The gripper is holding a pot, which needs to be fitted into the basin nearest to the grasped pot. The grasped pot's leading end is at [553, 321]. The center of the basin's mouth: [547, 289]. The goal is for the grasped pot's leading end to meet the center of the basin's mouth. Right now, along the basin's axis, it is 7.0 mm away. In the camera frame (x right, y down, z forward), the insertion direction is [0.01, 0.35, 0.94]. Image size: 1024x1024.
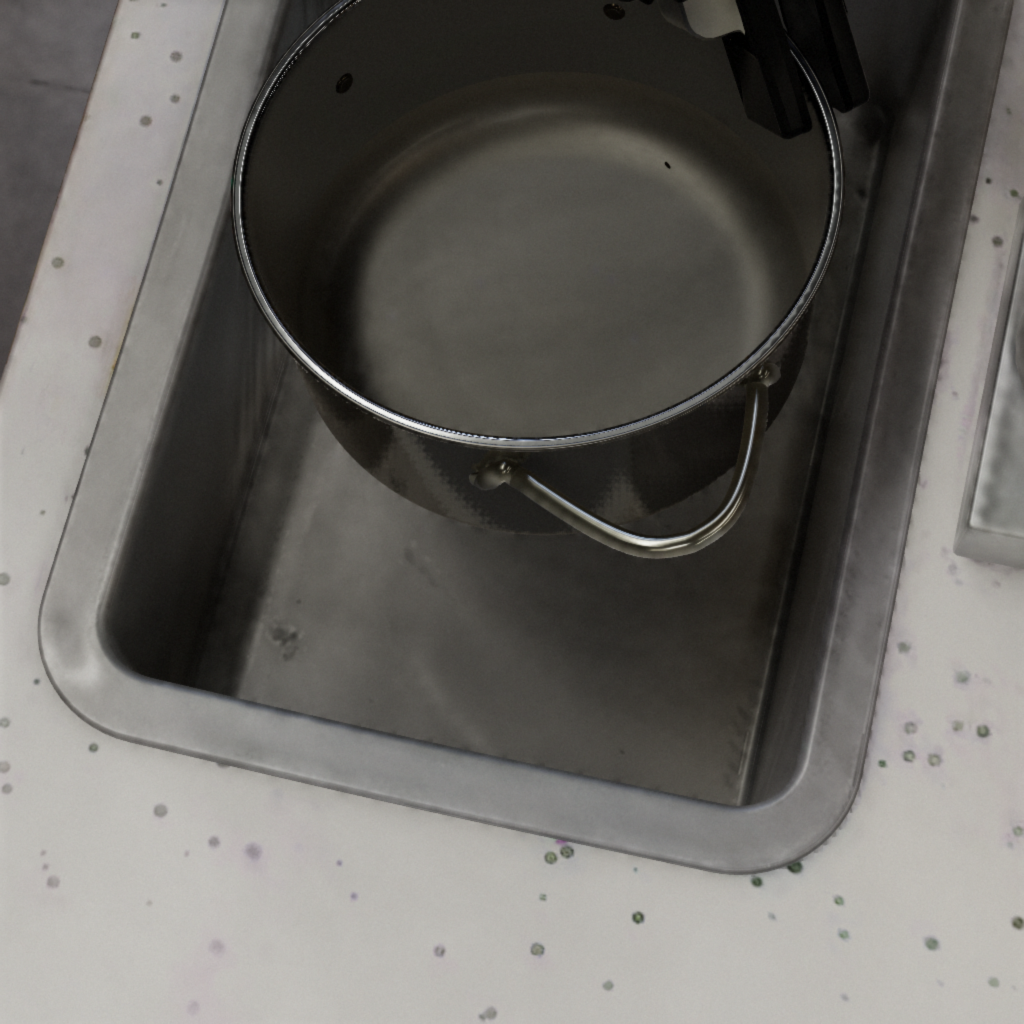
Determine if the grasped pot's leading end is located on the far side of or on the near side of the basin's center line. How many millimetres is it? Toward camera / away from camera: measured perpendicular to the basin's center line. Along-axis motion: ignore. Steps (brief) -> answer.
Lower end at [553, 321], basin at [547, 289]
Gap along the axis ≈ 7.0 mm
Pushed straight in, it lands at [553, 334]
Its miss has a component of 44.8 px to the near side
Scale that way ≈ 3.91 px/mm
Offset = 44.8 / 3.91 = 11.5 mm
So: Near side, 11.5 mm
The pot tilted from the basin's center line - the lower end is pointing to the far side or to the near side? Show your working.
Lower end at [553, 321]
50 mm back along its center line: [540, 206]
If it were straight, that would be at [553, 225]
The difference has a component of 19.9 px to the far side
At about 4.2 px/mm, that's 19.9 / 4.2 = 4.7 mm
Its rear end leans asin(4.7 / 50) = 5° that way, so its lower end points to the near side
So: Near side
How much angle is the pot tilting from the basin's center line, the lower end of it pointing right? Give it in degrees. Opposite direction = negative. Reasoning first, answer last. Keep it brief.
Lower end at [553, 321]
50 mm back along its center line: [540, 206]
If it were straight, that would be at [553, 225]
The difference has a component of 13.8 px left
At about 4.66 px/mm, that's 13.8 / 4.66 = 3.0 mm
Its rear end leans asin(3.0 / 50) = 3° that way, so its lower end points right
So: 3
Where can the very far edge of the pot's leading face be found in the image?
[554, 131]
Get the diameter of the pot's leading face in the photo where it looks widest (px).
452 px
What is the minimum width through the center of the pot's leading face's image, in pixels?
388 px
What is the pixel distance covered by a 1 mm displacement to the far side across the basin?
3.9
